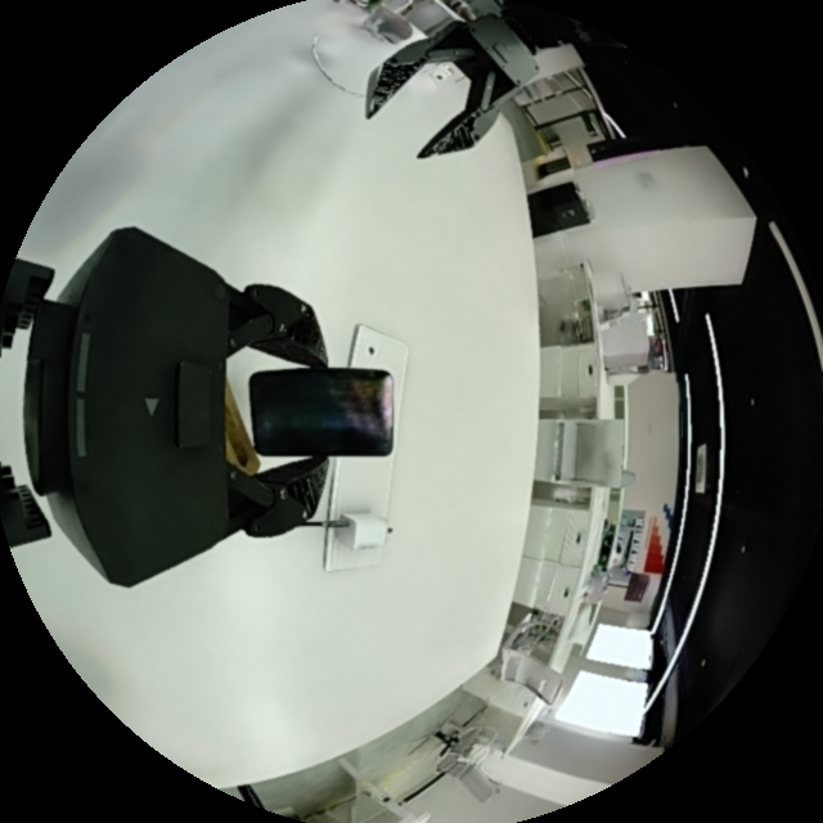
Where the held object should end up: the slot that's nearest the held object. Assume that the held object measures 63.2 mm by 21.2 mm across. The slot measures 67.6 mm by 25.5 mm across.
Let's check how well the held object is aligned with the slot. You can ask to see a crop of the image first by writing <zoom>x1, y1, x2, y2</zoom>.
<zoom>170, 290, 430, 550</zoom>
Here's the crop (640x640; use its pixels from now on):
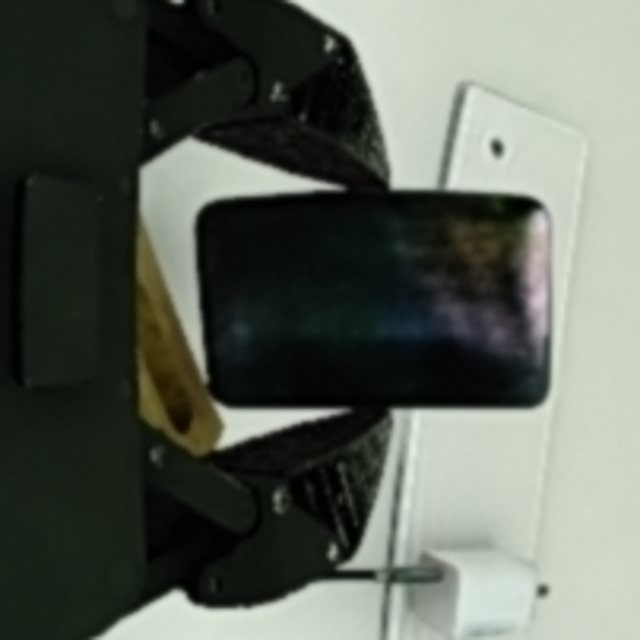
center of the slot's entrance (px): [143, 320]
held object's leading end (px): [202, 301]
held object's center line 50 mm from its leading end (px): [361, 300]
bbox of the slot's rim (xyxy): [94, 205, 191, 434]
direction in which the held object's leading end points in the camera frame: [-0.99, 0.00, -0.13]
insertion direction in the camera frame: [-0.90, 0.34, -0.27]
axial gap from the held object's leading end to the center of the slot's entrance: 15.3 mm
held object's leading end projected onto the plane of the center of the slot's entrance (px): [159, 318]
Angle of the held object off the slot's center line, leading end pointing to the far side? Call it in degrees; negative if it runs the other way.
11.8
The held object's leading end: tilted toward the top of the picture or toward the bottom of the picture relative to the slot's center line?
up
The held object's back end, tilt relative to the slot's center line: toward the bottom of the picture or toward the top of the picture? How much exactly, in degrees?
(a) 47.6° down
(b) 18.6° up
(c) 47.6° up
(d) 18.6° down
d
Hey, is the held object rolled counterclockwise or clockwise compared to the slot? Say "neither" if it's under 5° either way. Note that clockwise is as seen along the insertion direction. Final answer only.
neither
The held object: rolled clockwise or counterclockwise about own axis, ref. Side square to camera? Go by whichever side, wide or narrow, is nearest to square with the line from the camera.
counterclockwise
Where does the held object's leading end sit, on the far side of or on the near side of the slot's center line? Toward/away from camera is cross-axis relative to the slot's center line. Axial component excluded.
far side
